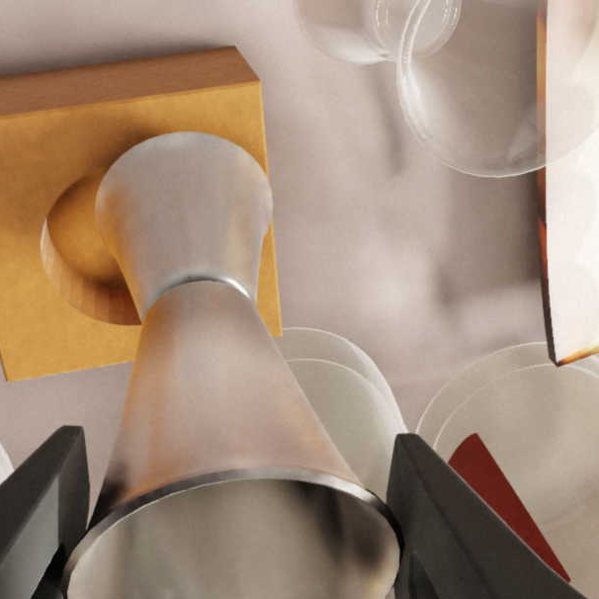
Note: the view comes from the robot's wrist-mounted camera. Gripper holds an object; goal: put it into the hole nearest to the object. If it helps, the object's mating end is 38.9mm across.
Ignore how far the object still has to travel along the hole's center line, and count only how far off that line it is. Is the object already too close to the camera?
Yes
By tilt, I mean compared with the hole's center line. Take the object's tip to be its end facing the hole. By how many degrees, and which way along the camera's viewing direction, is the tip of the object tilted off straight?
9° toward the camera
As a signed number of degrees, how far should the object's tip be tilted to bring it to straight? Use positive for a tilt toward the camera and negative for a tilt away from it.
-9°
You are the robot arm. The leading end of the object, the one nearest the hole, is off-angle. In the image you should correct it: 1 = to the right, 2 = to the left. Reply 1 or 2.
2
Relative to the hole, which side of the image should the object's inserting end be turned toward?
Left
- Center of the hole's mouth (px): (133, 248)
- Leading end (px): (184, 210)
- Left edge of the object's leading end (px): (95, 220)
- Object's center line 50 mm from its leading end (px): (206, 369)
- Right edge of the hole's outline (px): (222, 235)
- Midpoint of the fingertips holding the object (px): (238, 462)
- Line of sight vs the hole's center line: 26°
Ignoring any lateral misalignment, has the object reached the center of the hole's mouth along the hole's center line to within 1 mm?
No
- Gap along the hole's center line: 12.2 mm
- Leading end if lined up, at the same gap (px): (134, 271)
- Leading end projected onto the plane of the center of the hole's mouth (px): (180, 189)
